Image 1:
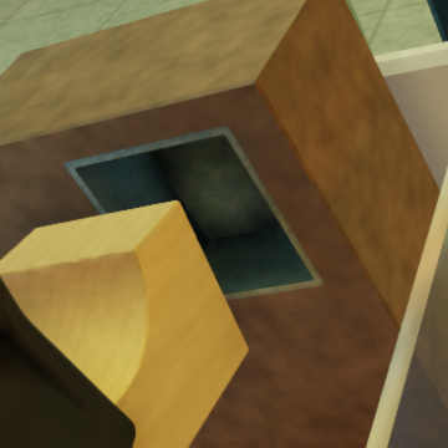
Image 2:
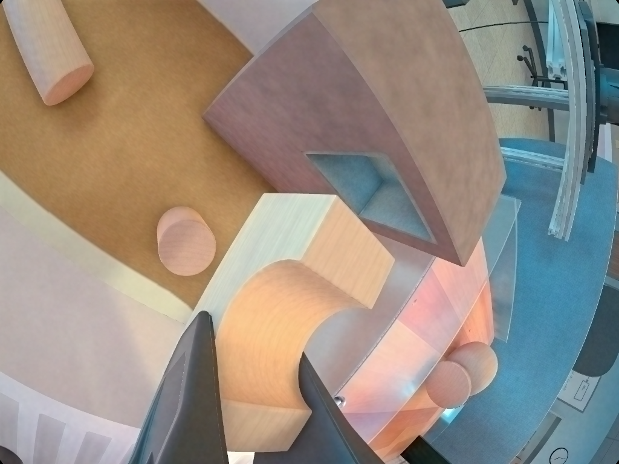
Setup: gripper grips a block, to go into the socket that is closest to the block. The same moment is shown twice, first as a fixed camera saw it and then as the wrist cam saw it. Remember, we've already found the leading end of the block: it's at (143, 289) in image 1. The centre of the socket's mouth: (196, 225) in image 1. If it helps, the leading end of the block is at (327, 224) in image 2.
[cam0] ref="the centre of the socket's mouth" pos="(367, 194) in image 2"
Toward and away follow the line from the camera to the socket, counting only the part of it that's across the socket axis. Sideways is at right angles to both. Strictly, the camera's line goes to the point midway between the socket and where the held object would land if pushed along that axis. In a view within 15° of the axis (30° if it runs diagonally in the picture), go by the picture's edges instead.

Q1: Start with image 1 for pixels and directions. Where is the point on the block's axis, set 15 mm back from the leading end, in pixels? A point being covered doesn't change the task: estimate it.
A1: (99, 342)
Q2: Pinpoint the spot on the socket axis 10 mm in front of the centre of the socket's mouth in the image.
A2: (173, 263)
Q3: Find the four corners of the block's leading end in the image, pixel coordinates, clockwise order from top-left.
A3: (35, 226), (179, 198), (250, 350), (112, 370)
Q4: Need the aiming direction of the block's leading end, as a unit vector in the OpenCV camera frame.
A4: [0.19, -0.45, 0.88]
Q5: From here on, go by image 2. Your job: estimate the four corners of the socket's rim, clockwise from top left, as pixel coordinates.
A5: (305, 154), (384, 156), (433, 241), (358, 215)
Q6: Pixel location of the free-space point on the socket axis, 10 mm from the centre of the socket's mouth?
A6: (347, 221)
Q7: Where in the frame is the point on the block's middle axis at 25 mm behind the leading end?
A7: (282, 306)
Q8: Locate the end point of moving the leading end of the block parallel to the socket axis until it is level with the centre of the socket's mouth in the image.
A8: (358, 184)
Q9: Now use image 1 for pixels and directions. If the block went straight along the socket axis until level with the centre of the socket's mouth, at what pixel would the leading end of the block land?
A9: (179, 231)
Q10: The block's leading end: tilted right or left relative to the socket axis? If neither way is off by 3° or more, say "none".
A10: Right
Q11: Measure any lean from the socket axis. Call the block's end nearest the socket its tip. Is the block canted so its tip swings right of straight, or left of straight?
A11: Right
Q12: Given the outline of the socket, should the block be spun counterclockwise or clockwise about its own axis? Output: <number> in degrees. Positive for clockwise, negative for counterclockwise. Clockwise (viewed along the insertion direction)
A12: -2
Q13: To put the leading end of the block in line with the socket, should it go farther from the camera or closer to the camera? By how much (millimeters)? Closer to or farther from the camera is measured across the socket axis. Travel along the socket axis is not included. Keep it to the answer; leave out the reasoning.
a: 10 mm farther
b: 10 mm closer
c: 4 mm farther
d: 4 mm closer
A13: d
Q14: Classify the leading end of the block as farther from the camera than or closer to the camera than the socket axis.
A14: Farther
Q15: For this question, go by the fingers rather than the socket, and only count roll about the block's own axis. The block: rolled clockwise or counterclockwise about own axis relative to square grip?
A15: Clockwise
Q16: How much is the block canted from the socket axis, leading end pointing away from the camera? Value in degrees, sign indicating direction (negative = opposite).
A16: 9
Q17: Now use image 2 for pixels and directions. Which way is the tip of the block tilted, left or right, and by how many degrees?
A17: Left, 9 degrees
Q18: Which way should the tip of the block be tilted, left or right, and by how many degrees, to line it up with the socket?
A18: Right, 9 degrees
